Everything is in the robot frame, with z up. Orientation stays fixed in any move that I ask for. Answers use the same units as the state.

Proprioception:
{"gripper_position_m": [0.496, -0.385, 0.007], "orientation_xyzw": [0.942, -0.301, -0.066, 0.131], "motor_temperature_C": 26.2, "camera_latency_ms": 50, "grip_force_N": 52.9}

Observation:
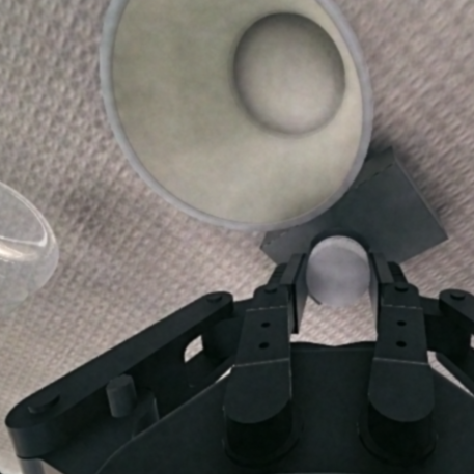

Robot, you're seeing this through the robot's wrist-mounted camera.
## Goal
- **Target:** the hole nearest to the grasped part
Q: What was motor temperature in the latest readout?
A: 26.2 C
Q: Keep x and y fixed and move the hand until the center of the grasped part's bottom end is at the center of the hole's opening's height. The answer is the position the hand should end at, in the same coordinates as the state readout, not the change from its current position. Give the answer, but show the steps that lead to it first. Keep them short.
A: Now at [0.496, -0.385, 0.007]
Move by [0.000, 0.000, -0.009]
x: 0.496 + 0.000 = 0.496
y: -0.385 + 0.000 = -0.385
z: 0.007 - 0.009 = -0.002
Final answer: [0.496, -0.385, -0.002]
